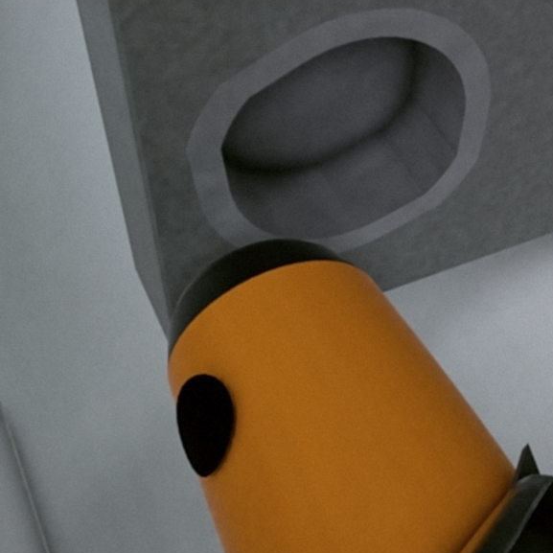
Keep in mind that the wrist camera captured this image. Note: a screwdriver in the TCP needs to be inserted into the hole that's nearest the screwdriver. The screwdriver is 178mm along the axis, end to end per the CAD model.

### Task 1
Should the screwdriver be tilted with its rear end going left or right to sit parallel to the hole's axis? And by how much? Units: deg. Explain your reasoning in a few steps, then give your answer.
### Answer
Leading end at [254, 296]
20 mm back along its center line: [336, 449]
If it were straight, that would be at [335, 451]
The difference has a component of 2.5 px right
At about 10.99 px/mm, that's 2.5 / 10.99 = 0.2 mm
Its rear end leans asin(0.2 / 20) = 1° that way, so its leading end points left
=> left, 1°
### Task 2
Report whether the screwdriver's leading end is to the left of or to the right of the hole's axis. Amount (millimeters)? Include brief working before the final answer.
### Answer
Leading end at [254, 296], hole at [352, 145]
Gap along the axis ≈ 10.9 mm
Pushed straight in, it lands at [217, 224]
Its miss has a component of 157.2 px left
Scale that way ≈ 9.18 px/mm
Offset = 157.2 / 9.18 = 17.1 mm
=> left, 17.1 mm
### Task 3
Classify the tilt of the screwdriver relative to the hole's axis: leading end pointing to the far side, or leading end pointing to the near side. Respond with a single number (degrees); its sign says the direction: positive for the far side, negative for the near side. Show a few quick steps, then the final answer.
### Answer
If it were straight, the screwdriver would be seen about 54° from end-on
It's seen about 53° from end-on
Its rear end leans 54 - 53 = 1° to the near side, so its leading end points to the far side
=> 1
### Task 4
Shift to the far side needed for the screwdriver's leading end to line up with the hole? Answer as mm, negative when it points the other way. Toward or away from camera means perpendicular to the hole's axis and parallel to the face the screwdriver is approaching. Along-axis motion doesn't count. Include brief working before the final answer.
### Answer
Leading end at [254, 296], hole at [352, 145]
Gap along the axis ≈ 10.9 mm
Pushed straight in, it lands at [217, 224]
Its miss has a component of 2.9 px to the far side
Scale that way ≈ 6.04 px/mm
Offset = 2.9 / 6.04 = 0.5 mm
=> -0.5
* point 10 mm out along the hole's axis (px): [393, 206]
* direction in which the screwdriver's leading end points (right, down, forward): [-0.50, -0.69, 0.52]
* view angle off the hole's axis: 49°
